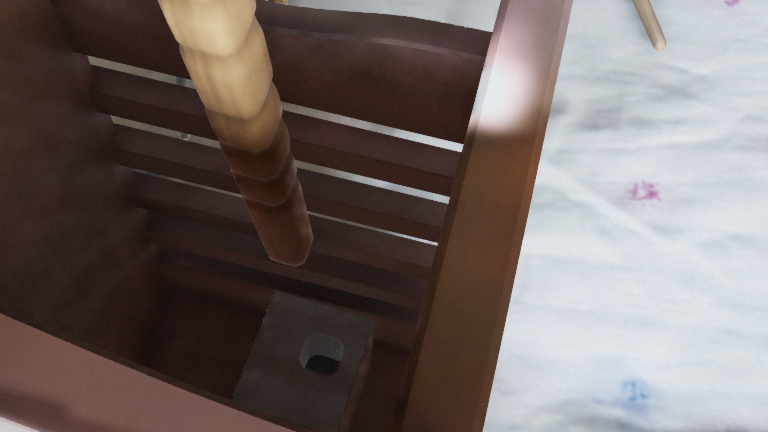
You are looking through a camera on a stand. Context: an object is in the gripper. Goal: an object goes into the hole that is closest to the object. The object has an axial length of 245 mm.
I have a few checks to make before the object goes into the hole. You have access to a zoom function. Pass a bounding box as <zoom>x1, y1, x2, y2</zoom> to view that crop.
<zoom>150, 130, 440, 420</zoom>
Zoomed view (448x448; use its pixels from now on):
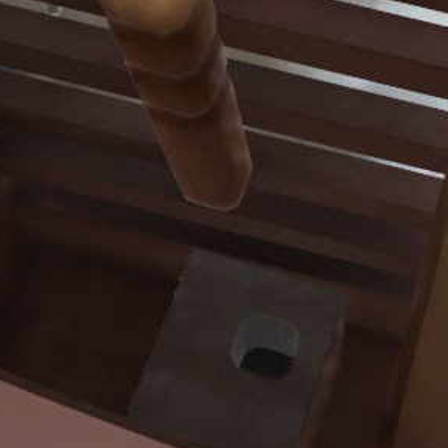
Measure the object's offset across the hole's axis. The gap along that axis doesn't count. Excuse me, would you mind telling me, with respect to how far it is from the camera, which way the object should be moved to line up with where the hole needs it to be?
Nearer the camera
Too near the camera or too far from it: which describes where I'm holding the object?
Too far from it.
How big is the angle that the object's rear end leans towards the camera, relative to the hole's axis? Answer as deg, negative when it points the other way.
8
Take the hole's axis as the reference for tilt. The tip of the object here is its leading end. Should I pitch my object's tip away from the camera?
No.
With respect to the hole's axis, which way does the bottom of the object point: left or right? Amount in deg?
Right, 4°
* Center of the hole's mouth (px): (265, 344)
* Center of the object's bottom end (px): (216, 177)
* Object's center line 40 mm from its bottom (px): (166, 27)
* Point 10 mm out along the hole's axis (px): (263, 317)
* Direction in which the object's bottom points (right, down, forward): [0.00, 0.33, 0.94]
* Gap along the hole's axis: 33 mm
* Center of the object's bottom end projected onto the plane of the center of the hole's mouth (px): (227, 290)
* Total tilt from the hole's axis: 9°
